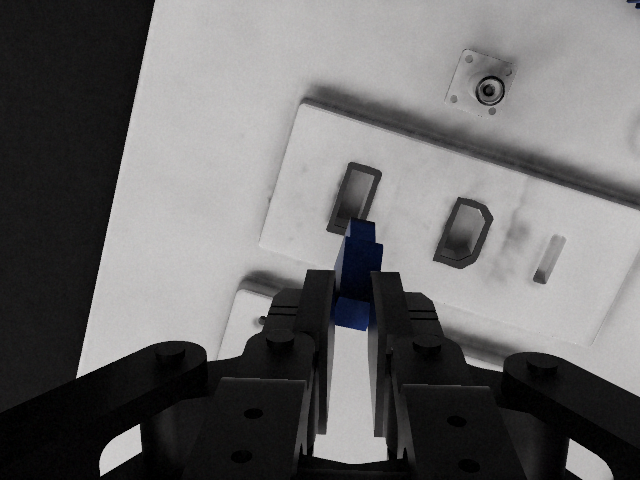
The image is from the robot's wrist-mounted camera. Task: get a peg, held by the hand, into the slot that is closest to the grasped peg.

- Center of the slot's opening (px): (354, 200)
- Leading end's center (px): (353, 245)
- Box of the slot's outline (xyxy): [333, 168, 375, 232]
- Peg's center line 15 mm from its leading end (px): (353, 283)
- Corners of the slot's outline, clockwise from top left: (352, 168), (375, 175), (355, 232), (333, 225)
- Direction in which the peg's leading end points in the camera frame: [0.05, -0.63, 0.78]
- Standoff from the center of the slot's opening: 32.9 mm
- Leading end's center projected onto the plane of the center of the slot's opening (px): (353, 210)
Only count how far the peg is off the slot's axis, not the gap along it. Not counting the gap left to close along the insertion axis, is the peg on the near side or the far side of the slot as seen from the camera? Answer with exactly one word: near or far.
far
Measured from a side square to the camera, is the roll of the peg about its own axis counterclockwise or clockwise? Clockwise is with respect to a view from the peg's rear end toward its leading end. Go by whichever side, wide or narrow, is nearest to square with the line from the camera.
Clockwise
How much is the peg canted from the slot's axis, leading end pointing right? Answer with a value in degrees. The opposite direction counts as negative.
1
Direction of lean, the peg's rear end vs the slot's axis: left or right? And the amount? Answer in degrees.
1° left
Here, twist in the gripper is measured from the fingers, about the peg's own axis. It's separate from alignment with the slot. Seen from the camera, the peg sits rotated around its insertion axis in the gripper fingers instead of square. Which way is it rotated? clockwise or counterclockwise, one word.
clockwise
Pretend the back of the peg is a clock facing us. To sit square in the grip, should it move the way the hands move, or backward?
It should move backward, 14°.
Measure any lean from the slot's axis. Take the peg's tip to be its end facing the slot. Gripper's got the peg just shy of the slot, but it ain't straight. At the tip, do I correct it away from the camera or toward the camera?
Away
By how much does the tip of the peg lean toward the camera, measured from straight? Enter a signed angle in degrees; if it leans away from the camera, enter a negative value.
19°
